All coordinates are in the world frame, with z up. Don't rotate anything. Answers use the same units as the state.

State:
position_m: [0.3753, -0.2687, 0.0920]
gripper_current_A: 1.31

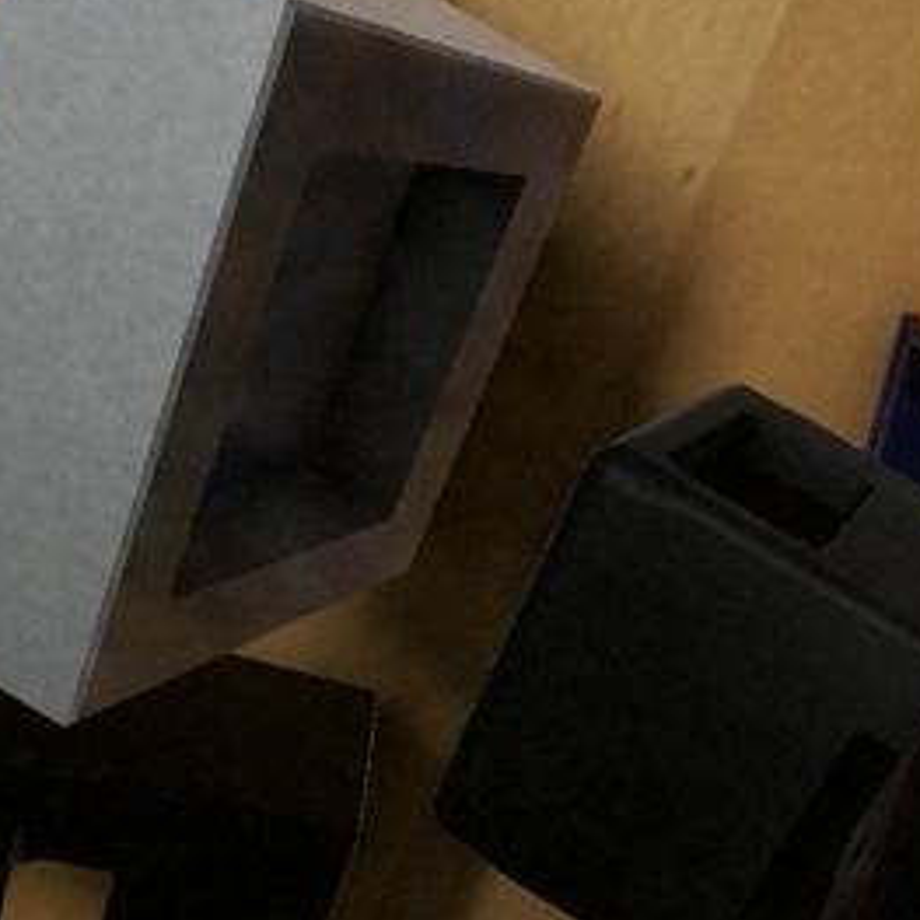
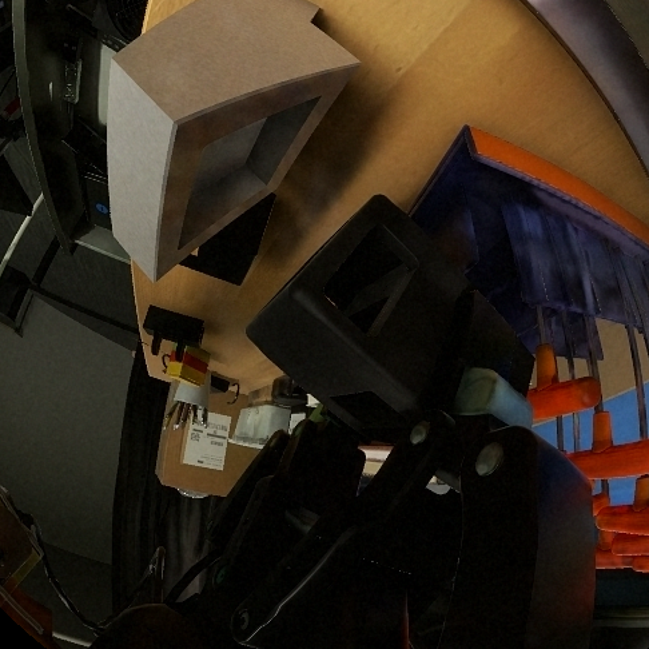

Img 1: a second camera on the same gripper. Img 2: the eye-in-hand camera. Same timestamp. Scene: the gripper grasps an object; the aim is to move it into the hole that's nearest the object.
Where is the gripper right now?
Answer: [0.3753, -0.2687, 0.0920]
